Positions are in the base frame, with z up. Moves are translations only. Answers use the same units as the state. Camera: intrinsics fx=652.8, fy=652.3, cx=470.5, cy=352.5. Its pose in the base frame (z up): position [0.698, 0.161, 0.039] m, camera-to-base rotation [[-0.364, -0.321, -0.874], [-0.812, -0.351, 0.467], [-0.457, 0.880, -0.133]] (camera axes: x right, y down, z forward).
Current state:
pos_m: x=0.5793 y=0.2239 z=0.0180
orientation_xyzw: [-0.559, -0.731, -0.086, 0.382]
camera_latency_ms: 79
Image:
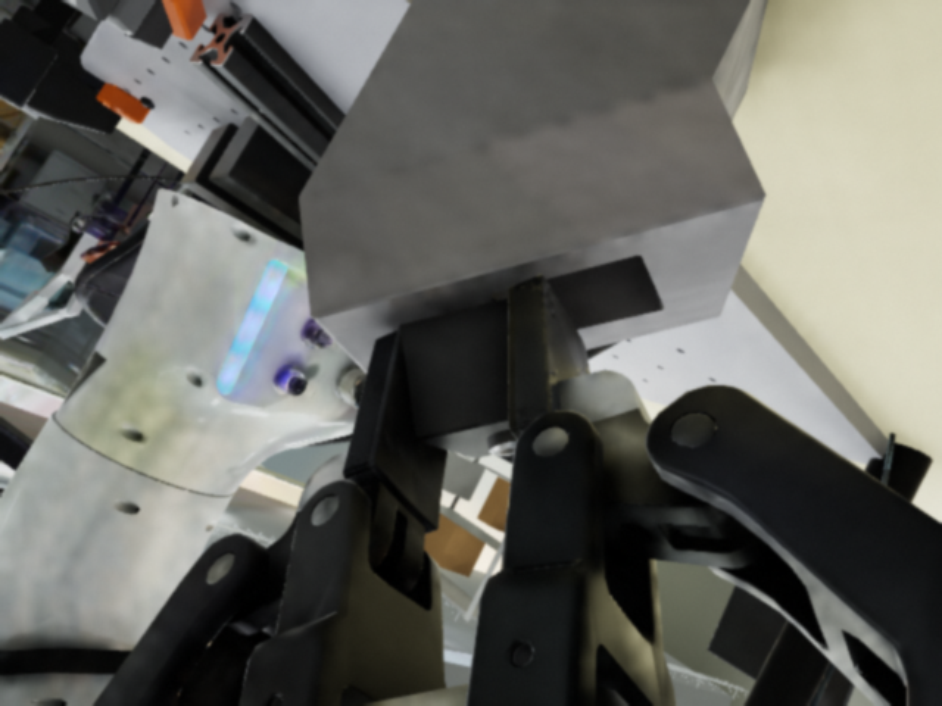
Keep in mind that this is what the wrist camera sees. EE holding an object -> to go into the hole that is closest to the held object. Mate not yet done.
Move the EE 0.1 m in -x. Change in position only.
x=-0.1000 y=0.0000 z=0.0000
